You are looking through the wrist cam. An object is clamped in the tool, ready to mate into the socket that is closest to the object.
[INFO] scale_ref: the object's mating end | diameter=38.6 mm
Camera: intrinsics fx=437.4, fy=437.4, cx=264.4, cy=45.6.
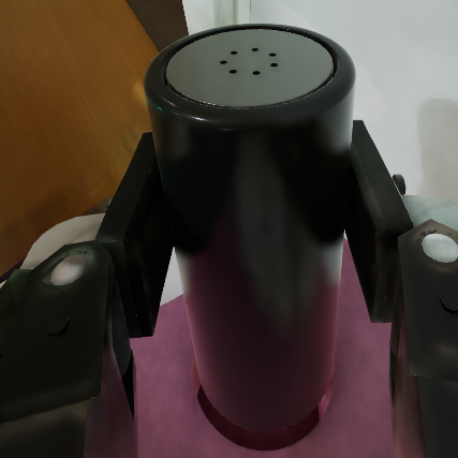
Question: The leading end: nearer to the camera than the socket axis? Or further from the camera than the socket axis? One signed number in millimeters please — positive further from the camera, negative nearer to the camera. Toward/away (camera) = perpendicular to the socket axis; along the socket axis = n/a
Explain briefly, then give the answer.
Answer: Leading end at (265, 348), socket at (263, 359)
Gap along the axis ≈ 4.6 mm
Pushed straight in, it lands at (264, 357)
Its miss has a component of 2.2 px further from the camera
Scale that way ≈ 3.92 px/mm
Offset = 2.2 / 3.92 = 0.6 mm
Answer: 0.6
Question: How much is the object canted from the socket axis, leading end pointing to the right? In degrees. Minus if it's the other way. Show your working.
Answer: Leading end at (265, 348)
50 mm back along its center line: (258, 216)
If it were straight, that would be at (280, 231)
The difference has a component of 24.4 px to the left
At about 4.44 px/mm, that's 24.4 / 4.44 = 5.5 mm
Its tail end leans asin(5.5 / 50) = 6° that way, so its leading end points to the right
Answer: 6
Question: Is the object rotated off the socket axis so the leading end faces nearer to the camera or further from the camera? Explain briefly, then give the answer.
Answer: If it were straight, the object would be seen about 26° from end-on
It's seen about 30° from end-on
Its tail end leans 30 - 26 = 4° further from the camera, so its leading end points nearer to the camera
Answer: Nearer
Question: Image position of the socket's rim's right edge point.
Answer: (334, 372)
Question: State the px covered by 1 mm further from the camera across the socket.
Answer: 3.9
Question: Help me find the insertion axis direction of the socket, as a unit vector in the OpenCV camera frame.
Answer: [-0.07, 0.86, 0.50]
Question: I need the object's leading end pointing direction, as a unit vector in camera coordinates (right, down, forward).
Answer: [0.03, 0.90, 0.42]
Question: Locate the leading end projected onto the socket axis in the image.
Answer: (264, 350)
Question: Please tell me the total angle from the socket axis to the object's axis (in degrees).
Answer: 7
